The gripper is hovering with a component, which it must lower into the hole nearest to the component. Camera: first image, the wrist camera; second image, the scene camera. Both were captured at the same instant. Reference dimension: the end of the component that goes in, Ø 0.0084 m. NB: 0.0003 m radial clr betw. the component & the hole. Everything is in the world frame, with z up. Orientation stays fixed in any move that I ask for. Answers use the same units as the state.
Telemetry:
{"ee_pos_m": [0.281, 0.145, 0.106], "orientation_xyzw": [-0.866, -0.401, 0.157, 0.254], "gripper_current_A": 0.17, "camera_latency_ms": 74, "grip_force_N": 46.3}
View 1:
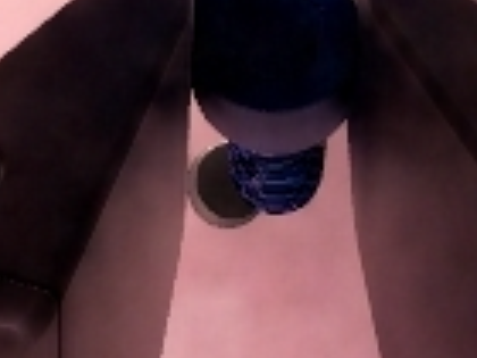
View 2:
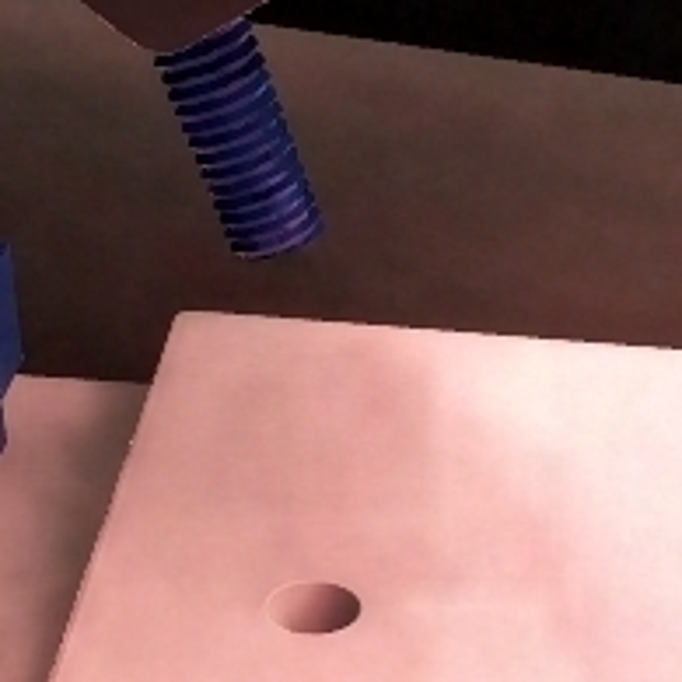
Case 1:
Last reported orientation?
[-0.866, -0.401, 0.157, 0.254]

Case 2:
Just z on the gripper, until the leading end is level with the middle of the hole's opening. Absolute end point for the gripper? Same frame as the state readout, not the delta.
[0.281, 0.145, 0.071]

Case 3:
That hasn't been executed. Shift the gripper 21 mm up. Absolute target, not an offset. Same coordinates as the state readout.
[0.281, 0.145, 0.127]
